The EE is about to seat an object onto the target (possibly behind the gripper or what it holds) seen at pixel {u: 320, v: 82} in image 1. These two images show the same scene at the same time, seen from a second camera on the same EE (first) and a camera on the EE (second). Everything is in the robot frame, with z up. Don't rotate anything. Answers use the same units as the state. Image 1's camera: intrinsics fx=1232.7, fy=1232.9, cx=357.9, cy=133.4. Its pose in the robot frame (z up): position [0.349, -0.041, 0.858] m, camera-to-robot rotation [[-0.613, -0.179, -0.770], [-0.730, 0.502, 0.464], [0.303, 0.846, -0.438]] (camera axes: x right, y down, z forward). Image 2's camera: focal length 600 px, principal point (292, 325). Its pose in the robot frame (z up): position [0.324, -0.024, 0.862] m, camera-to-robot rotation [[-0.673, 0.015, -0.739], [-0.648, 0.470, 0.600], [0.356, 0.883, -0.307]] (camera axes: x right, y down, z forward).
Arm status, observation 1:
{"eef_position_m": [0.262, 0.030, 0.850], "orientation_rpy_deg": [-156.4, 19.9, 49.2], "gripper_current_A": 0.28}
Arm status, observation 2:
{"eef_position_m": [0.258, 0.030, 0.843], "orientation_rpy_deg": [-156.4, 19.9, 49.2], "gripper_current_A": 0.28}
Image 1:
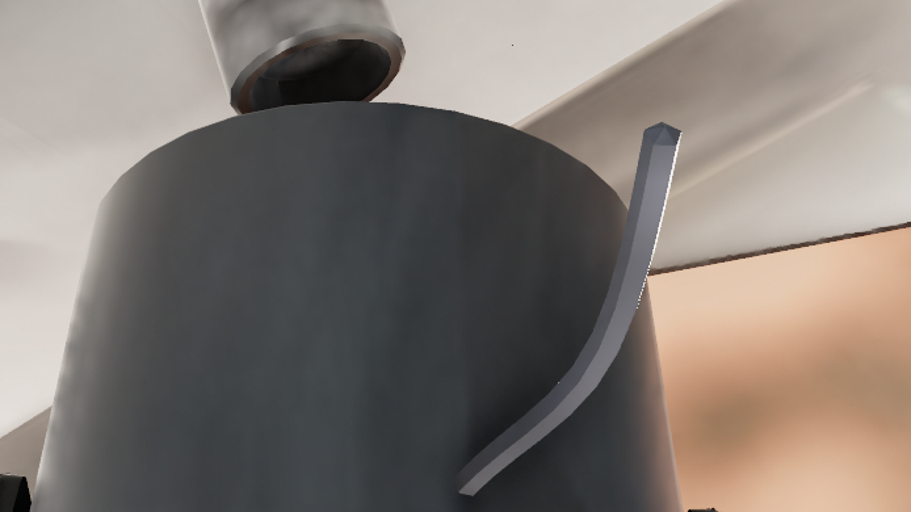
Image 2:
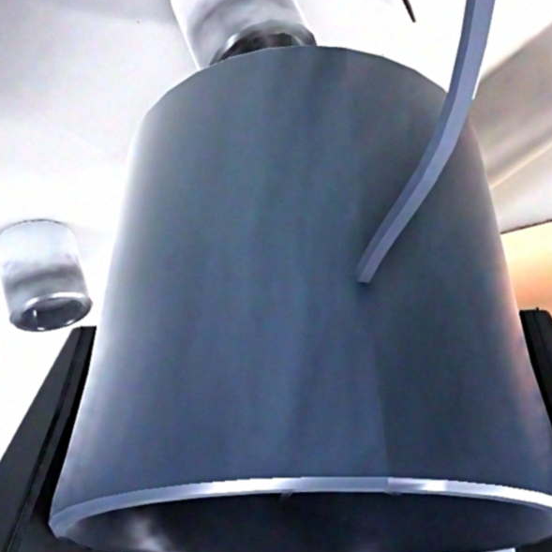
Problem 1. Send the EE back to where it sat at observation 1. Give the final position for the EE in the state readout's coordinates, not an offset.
[0.262, 0.030, 0.850]
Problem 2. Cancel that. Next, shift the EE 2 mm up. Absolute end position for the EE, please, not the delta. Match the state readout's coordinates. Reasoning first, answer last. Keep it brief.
Now at [0.258, 0.030, 0.843]
Move by [0.000, 0.000, 0.002]
x: 0.258 + 0.000 = 0.258
y: 0.030 + 0.000 = 0.030
z: 0.843 + 0.002 = 0.845
So: [0.258, 0.030, 0.845]
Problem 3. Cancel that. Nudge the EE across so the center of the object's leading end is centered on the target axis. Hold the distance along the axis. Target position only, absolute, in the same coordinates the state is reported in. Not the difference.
[0.263, 0.025, 0.843]
